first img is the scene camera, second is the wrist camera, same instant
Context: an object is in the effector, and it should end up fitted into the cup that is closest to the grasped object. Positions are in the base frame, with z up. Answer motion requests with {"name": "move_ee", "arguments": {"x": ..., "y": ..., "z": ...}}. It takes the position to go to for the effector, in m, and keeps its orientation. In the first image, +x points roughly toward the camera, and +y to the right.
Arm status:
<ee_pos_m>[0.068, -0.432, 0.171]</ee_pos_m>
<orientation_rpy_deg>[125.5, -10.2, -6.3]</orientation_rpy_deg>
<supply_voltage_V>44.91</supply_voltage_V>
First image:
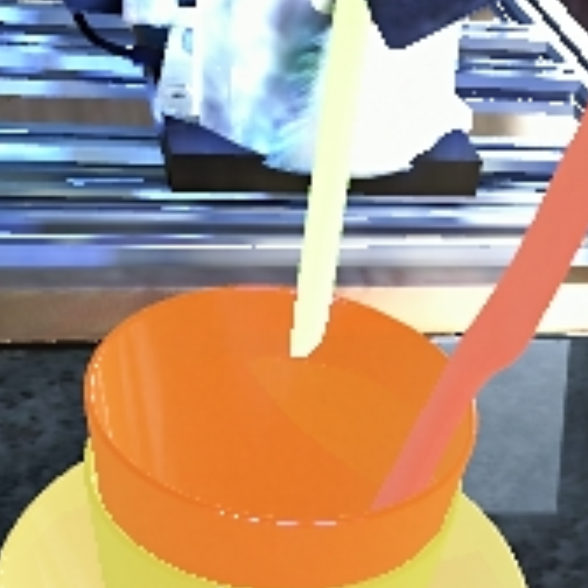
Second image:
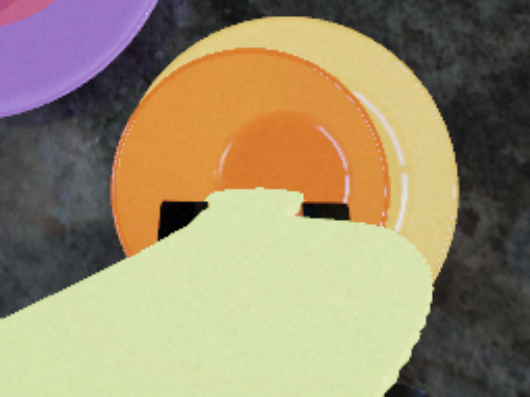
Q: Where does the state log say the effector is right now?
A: [0.068, -0.432, 0.171]

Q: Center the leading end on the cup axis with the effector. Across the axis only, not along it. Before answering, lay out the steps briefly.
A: Now at [0.068, -0.432, 0.171]
Move by [0.004, -0.002, 0.000]
x: 0.068 + 0.004 = 0.072
y: -0.432 - 0.002 = -0.434
z: 0.171 + 0.000 = 0.171
=> {"name": "move_ee", "arguments": {"x": 0.072, "y": -0.434, "z": 0.171}}
